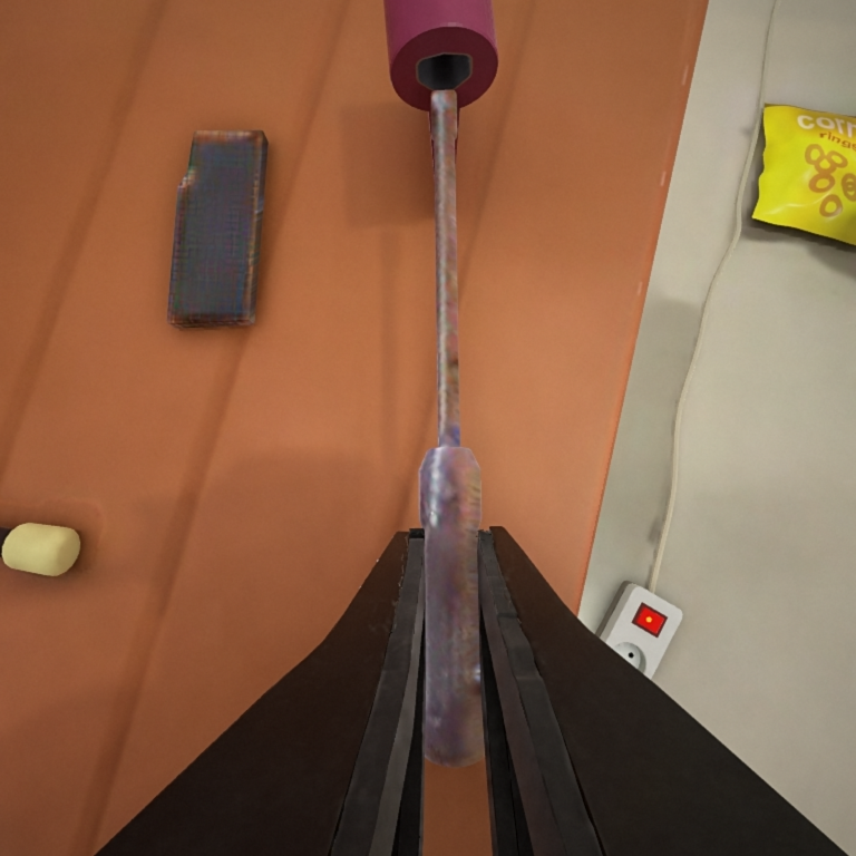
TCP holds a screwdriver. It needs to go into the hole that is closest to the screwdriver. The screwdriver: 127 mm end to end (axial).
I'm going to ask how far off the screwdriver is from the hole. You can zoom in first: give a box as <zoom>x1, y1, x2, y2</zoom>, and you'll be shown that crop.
<zoom>340, 40, 540, 240</zoom>
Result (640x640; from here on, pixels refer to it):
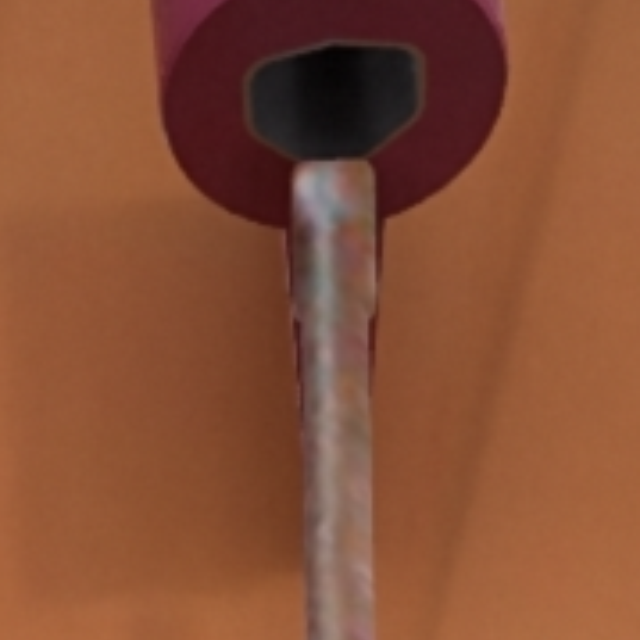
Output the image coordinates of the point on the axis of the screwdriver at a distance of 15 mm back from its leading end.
x=336, y=388
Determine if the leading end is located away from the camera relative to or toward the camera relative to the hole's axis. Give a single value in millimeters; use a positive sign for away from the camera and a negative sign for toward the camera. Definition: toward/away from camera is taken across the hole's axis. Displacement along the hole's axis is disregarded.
+3.4
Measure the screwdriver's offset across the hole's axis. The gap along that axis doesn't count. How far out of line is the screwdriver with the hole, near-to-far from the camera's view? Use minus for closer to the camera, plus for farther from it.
+3.4 mm
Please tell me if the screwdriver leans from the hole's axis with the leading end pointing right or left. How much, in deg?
4° right
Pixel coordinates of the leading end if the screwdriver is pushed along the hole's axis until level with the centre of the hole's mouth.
x=330, y=150
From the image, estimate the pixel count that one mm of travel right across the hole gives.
16.3
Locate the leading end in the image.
x=332, y=170
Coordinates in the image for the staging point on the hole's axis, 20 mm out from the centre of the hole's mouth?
x=364, y=406
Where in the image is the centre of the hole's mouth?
x=334, y=107
